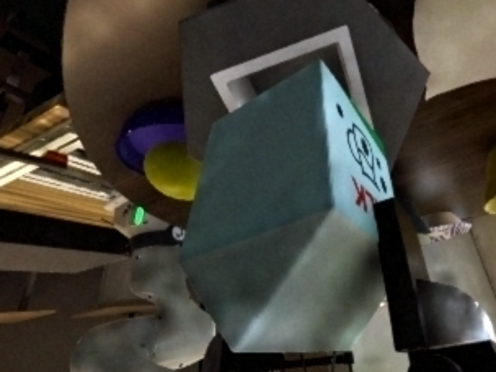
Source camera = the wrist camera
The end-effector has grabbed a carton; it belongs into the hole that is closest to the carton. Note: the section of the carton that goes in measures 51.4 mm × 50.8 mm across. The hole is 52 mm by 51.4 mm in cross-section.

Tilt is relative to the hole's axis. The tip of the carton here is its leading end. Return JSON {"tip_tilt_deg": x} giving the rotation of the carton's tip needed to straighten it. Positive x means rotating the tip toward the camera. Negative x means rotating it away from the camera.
{"tip_tilt_deg": -20}
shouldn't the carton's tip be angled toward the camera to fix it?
no
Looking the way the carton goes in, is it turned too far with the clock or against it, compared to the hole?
Against it
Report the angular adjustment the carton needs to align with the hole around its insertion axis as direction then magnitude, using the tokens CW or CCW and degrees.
CW 15
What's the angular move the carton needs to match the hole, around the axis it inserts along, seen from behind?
15 degrees clockwise
